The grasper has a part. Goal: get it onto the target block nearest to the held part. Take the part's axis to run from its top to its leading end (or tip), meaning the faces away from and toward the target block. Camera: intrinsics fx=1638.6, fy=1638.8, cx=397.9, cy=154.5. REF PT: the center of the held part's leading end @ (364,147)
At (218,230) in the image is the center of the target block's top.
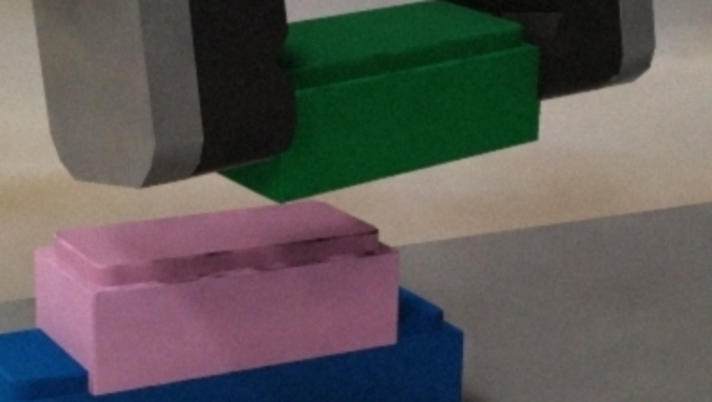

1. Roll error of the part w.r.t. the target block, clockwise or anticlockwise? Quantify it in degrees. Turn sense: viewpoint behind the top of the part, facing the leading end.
anticlockwise, 10°

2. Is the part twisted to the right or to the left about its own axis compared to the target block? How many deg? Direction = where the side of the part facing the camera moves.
right, 10°

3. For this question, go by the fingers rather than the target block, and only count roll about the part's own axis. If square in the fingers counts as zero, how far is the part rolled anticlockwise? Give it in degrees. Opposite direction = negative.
+1

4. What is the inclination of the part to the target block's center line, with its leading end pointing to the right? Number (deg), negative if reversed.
0

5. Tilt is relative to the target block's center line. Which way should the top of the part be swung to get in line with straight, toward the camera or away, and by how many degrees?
Away from the camera, 6°
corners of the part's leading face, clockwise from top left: (179,155), (433,101), (539,140), (279,204)
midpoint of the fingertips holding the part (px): (380,139)
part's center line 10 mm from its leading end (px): (367,47)
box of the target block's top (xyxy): [46, 198, 386, 268]
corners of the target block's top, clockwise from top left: (46,230), (319,198), (386,230), (97,268)
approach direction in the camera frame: [-0.02, 0.97, 0.22]
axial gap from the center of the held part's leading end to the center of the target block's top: 8.6 mm
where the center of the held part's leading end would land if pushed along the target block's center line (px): (362,232)
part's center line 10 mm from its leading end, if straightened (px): (366,45)
